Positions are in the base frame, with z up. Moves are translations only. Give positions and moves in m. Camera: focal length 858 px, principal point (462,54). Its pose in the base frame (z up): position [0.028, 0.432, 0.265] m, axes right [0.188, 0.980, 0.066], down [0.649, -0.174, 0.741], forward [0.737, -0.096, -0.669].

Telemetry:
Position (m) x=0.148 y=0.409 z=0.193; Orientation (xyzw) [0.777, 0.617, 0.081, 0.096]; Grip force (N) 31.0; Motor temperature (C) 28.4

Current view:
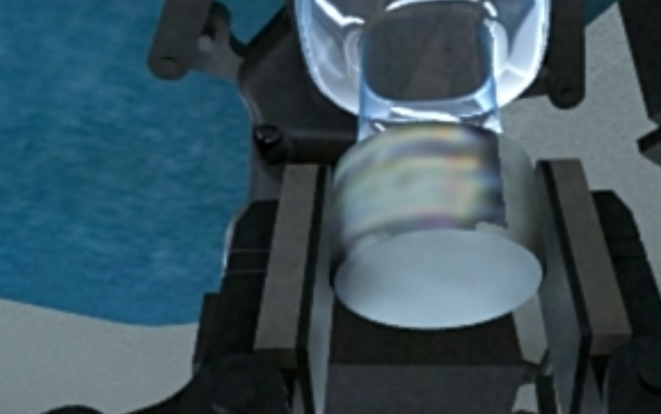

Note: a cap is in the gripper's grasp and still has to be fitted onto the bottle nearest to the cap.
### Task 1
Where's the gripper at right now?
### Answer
x=0.148 y=0.409 z=0.193

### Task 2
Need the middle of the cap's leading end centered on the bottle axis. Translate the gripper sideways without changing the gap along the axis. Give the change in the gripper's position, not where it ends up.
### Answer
x=0.003 y=-0.001 z=0.000
